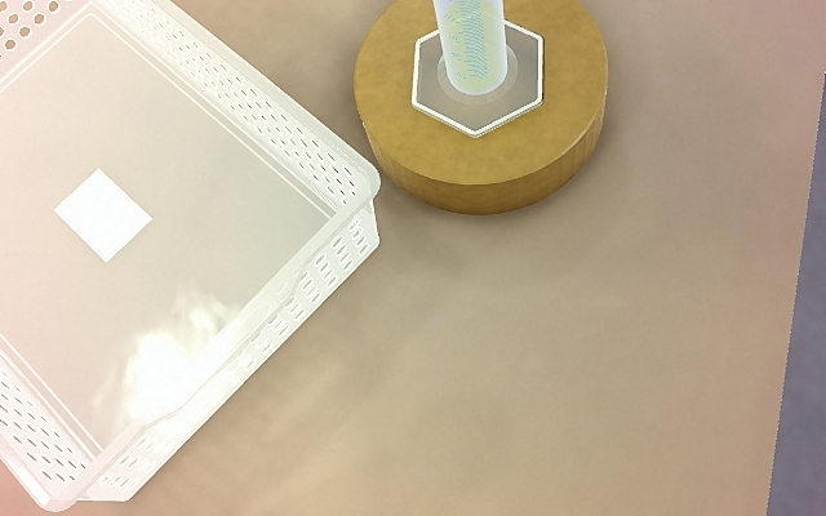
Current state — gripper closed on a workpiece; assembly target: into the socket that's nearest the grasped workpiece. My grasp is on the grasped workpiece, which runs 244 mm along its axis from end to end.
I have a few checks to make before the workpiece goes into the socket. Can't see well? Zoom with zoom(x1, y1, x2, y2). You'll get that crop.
zoom(350, 0, 640, 290)
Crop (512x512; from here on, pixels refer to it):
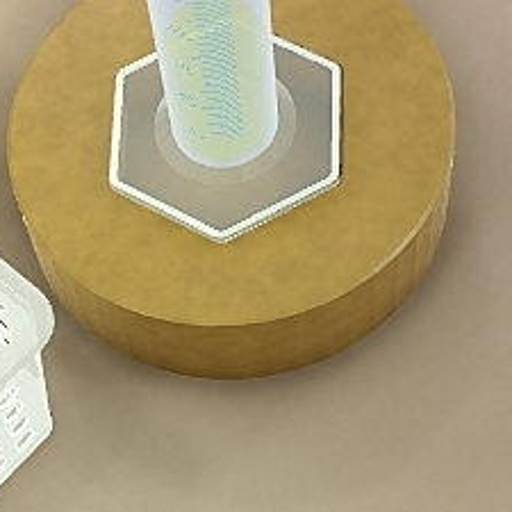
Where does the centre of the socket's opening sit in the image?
(227, 123)
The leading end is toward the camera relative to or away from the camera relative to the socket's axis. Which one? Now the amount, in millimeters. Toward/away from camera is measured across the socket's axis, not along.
Toward, 5.4 mm
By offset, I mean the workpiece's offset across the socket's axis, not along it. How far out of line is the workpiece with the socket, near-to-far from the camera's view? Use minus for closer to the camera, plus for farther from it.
-5.4 mm
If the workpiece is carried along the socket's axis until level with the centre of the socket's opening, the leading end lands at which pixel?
(226, 138)
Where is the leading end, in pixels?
(225, 130)
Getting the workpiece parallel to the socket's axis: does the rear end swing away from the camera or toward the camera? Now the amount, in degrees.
Away, 0.4°
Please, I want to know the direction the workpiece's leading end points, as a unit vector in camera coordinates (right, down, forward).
[0.14, 0.36, 0.92]
